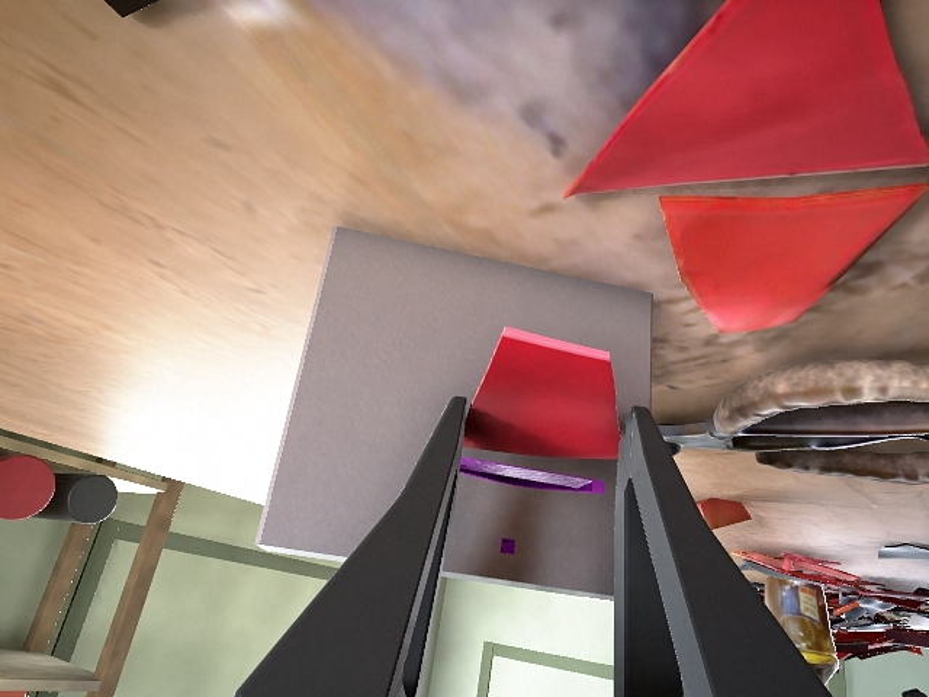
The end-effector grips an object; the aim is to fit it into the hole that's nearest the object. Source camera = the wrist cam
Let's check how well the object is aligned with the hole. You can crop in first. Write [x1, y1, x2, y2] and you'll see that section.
[340, 250, 730, 640]
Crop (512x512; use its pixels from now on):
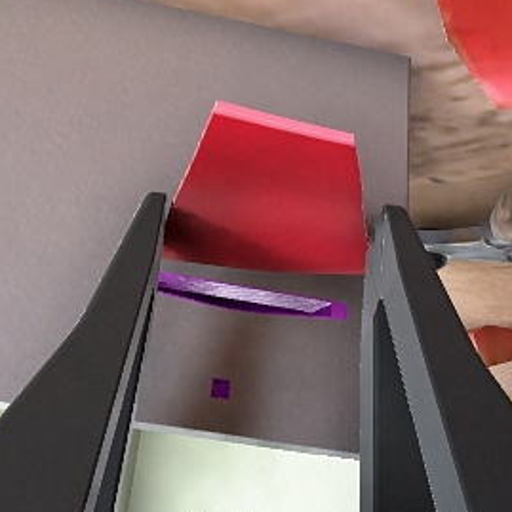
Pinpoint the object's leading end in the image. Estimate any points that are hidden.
[259, 266]
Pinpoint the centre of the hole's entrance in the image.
[229, 296]
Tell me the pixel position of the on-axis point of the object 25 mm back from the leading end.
[266, 204]
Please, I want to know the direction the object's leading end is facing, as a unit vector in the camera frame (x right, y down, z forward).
[0.05, 0.55, 0.84]
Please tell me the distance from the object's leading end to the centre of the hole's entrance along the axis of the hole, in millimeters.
12
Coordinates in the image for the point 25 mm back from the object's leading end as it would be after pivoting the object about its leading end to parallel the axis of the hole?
[304, 234]
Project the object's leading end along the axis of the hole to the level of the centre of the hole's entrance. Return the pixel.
[241, 278]
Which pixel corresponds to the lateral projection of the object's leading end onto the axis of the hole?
[246, 284]
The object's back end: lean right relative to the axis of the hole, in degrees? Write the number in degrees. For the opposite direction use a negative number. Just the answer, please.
-13
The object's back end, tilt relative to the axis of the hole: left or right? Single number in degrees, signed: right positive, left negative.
-13
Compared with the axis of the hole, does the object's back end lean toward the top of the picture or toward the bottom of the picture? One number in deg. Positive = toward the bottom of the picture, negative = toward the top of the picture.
-12
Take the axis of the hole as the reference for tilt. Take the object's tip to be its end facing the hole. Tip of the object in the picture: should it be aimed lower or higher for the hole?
higher
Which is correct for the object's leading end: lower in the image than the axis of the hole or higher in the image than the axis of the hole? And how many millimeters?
4 mm higher
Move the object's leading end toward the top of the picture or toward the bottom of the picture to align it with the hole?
Down
